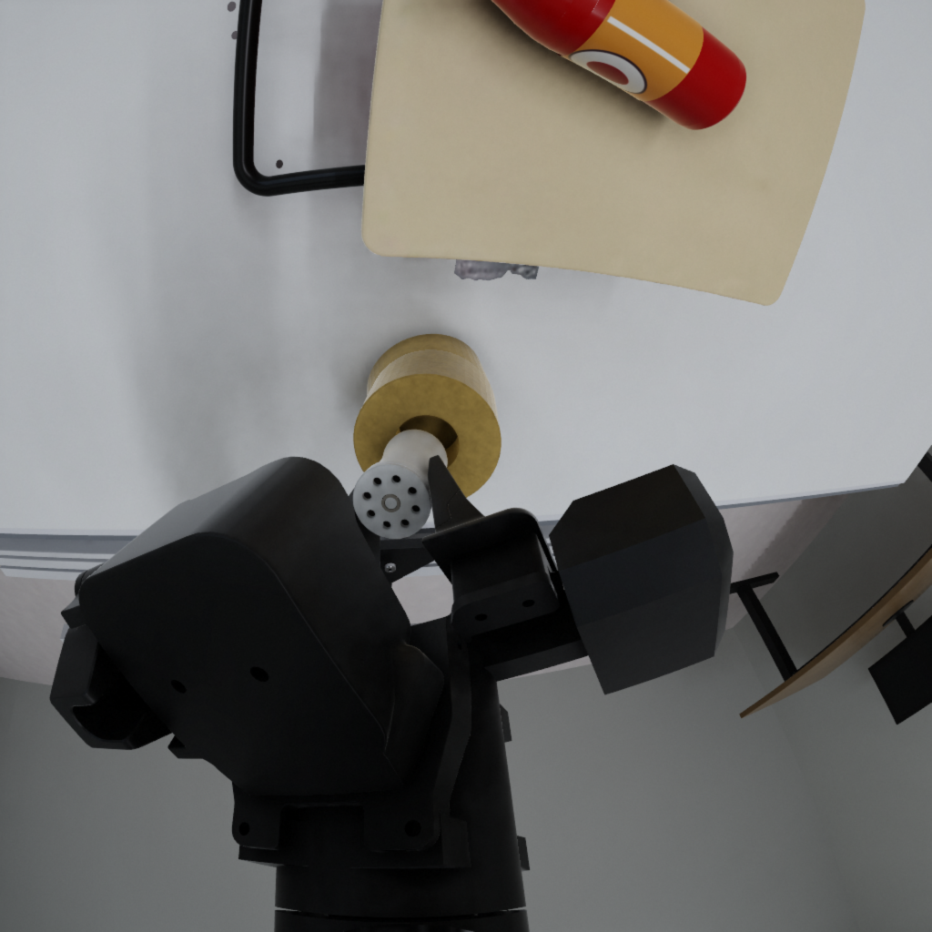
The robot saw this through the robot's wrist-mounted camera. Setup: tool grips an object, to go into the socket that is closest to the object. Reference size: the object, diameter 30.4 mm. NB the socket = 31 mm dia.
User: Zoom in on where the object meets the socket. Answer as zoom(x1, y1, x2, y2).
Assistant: zoom(320, 350, 550, 580)
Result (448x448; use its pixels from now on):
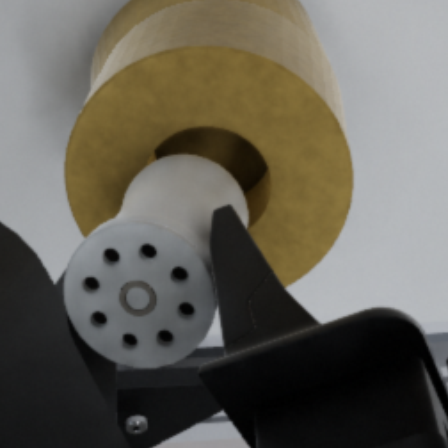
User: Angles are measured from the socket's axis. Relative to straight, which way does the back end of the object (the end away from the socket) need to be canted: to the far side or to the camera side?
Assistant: Far side
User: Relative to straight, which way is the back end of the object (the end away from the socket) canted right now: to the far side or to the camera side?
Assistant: Camera side
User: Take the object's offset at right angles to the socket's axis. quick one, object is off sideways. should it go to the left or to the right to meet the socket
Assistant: to the right
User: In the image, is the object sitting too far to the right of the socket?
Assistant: No
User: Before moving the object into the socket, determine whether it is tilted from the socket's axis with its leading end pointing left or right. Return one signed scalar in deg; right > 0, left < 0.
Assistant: 6
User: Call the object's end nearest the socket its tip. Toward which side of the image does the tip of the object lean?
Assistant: Right
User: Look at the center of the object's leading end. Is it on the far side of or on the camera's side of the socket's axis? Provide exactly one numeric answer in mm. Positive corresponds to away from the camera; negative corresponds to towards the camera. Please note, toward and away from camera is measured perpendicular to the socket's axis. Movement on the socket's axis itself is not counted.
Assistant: 7
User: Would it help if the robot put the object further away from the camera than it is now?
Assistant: No
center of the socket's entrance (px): [207, 185]
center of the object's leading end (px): [186, 213]
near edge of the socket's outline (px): [217, 127]
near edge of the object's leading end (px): [198, 154]
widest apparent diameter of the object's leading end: 125 px
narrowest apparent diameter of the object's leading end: 117 px
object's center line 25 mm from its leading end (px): [167, 246]
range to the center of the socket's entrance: 22.9 cm
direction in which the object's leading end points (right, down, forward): [0.07, -0.30, 0.95]
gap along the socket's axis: 4 mm
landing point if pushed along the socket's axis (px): [188, 206]
